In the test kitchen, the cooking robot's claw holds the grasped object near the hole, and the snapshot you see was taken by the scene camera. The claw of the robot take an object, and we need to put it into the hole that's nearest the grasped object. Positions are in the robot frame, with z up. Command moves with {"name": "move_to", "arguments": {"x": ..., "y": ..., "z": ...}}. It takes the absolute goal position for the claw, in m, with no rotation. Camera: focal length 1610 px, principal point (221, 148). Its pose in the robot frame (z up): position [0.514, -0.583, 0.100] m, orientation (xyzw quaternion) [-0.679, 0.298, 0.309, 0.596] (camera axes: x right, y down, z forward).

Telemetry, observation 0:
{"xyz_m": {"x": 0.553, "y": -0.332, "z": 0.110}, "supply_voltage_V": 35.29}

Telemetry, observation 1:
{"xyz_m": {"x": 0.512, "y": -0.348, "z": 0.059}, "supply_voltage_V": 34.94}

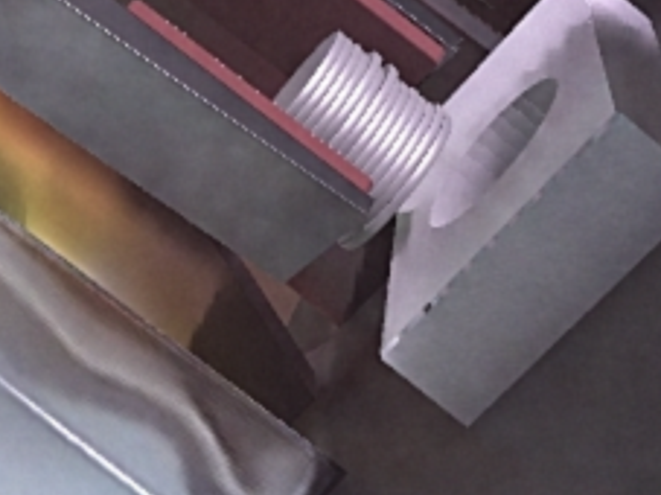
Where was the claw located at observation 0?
{"x": 0.553, "y": -0.332, "z": 0.110}
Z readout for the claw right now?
0.059
